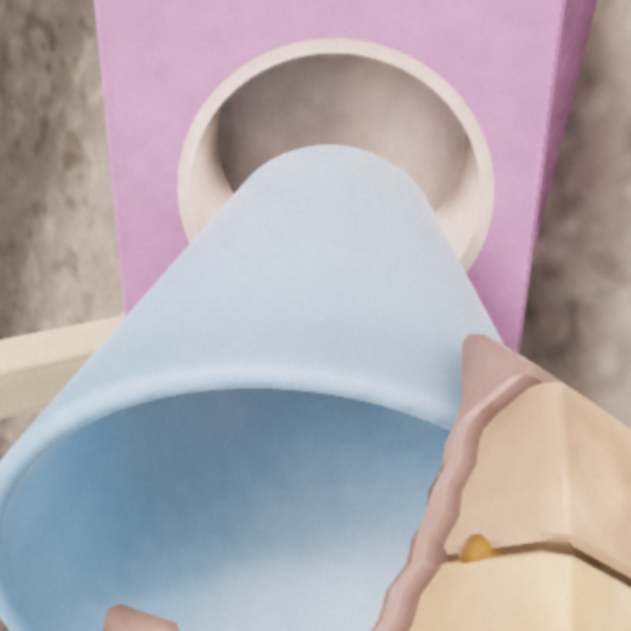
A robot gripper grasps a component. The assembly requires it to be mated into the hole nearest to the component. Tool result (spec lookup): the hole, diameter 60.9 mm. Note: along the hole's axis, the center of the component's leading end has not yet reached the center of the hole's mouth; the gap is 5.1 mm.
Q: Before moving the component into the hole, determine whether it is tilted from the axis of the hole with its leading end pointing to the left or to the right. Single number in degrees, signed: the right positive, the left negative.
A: +1
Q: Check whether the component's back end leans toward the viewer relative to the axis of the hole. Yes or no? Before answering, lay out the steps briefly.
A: Leading end at x=332, y=231
50 mm back along its center line: x=311, y=393
If it were straight, that would be at x=318, y=353
The difference has a component of 42.5 px away from the viewer
At about 5.15 px/mm, that's 42.5 / 5.15 = 8.3 mm
Its back end leans asin(8.3 / 50) = 10° that way, so its leading end points toward the viewer
Answer: No
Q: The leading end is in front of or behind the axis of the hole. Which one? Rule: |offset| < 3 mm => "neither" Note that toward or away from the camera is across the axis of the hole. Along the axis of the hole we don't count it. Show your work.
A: Leading end at x=332, y=231, hole at x=333, y=199
Gap along the axis ≈ 5.1 mm
Pushed straight in, it lands at x=333, y=221
Its miss has a component of 22.3 px away from the viewer
Scale that way ≈ 4.4 px/mm
Offset = 22.3 / 4.4 = 5.1 mm
Answer: Behind
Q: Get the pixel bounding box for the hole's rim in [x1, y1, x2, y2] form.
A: [191, 53, 480, 325]
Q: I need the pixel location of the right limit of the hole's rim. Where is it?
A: x=478, y=214
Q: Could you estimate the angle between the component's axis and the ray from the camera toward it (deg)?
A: 33 degrees
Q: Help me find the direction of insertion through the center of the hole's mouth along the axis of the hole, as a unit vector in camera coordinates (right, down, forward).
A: [0.08, -0.48, 0.88]
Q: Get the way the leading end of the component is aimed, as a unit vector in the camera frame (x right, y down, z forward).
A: [0.10, -0.61, 0.78]
